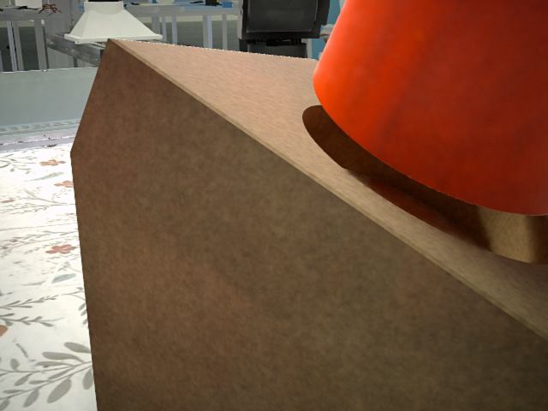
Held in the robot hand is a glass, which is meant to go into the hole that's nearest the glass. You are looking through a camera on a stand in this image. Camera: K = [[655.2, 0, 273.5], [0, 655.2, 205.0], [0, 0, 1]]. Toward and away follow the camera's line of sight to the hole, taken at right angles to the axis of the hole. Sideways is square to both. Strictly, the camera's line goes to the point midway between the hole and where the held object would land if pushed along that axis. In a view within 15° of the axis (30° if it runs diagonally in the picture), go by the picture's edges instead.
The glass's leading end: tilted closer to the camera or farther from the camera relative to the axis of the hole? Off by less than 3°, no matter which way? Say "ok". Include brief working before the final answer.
If it were straight, the glass would be seen about 80° from end-on
It's seen about 69° from end-on
Its tail end leans 80 - 69 = 11° closer to the camera, so its leading end points farther from the camera
Answer: Farther
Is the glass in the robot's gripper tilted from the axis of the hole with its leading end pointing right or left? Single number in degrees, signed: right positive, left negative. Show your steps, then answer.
Leading end at x=444, y=126
30 mm back along its center line: x=496, y=31
If it were straight, that would be at x=500, y=30
The difference has a component of 2.7 px left
At about 3.76 px/mm, that's 2.7 / 3.76 = 0.7 mm
Its tail end leans asin(0.7 / 30) = 1° that way, so its leading end points right
Answer: 1
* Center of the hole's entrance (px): x=433, y=175
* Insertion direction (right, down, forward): [-0.41, 0.83, 0.39]
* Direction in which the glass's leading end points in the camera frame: [-0.32, 0.78, 0.55]
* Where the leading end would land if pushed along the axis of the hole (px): x=421, y=165
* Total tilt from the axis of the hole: 11°
